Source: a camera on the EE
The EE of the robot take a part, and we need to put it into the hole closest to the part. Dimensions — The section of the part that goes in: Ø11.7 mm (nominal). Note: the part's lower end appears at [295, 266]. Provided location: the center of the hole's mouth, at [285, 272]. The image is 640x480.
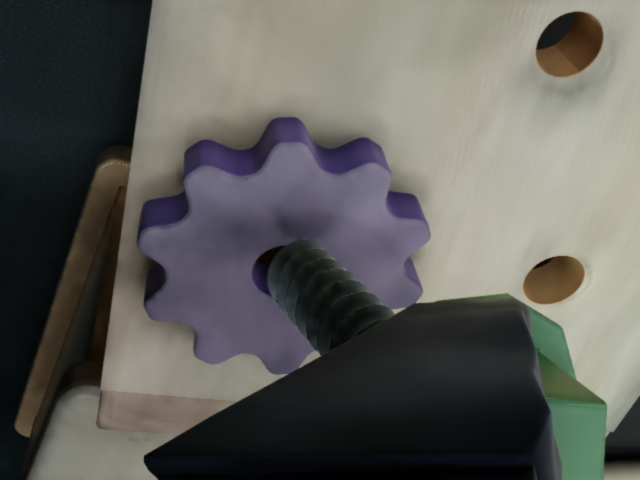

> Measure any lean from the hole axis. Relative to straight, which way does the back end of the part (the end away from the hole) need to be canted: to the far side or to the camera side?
Far side

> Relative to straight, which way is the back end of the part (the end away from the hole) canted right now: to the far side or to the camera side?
Camera side

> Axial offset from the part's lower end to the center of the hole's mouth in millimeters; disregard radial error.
7.7 mm

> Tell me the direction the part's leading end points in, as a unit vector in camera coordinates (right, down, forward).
[-0.41, -0.37, 0.84]

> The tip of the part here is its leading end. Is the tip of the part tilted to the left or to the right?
The tip is tilted to the left.

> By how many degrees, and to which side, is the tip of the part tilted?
18° to the left

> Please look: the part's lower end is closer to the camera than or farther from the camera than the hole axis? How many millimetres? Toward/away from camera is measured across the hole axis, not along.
7.3 mm closer

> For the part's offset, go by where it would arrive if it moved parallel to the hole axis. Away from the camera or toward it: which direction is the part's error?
Toward the camera.

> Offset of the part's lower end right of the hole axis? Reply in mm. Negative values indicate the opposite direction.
1.9

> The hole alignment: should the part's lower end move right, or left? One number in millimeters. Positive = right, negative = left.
-1.9

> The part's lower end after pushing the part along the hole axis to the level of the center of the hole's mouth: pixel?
[291, 238]

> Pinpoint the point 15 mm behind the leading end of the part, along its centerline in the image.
[334, 306]

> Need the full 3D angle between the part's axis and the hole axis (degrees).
21

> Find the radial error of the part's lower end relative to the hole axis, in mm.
7.6
